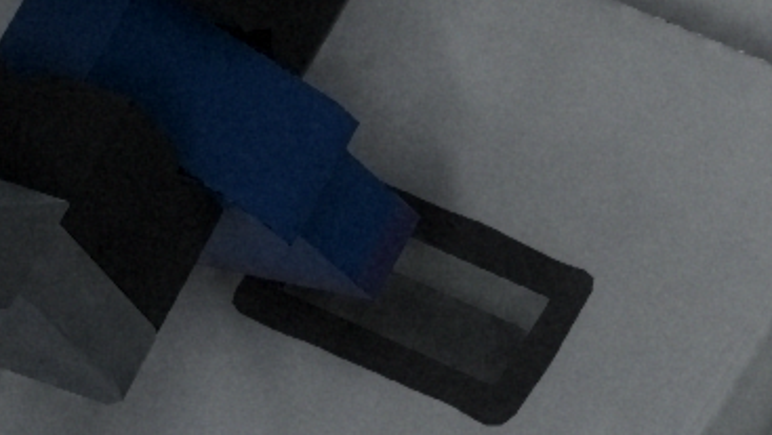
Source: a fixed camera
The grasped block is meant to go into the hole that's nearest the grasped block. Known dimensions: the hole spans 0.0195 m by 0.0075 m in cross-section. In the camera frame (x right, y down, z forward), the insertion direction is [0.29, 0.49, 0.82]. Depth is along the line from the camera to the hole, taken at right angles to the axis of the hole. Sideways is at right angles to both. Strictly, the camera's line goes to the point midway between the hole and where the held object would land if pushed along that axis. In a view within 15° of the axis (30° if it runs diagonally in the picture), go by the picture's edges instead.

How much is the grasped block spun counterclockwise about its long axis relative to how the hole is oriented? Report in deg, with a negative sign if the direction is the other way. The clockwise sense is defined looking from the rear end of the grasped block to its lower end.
5
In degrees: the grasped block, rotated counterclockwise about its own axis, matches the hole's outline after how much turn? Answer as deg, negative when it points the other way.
-5
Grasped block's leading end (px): [304, 240]
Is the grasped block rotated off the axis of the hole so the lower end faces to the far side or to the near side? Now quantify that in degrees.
14° to the near side
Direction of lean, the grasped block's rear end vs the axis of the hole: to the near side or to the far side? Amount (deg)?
14° to the far side
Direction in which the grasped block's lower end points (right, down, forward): [0.51, 0.53, 0.68]
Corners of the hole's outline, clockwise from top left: [332, 197], [554, 295], [494, 388], [273, 287]
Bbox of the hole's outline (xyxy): [273, 197, 554, 388]
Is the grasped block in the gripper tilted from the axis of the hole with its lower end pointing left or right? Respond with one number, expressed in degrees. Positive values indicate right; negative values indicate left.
7
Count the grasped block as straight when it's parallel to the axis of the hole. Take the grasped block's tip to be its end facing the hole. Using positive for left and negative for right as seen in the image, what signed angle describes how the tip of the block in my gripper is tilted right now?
-7°
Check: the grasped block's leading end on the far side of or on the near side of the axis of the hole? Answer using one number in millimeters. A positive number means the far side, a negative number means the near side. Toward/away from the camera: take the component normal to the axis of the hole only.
6.3
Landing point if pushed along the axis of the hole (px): [326, 265]
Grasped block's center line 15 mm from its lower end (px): [169, 122]
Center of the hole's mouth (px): [412, 291]
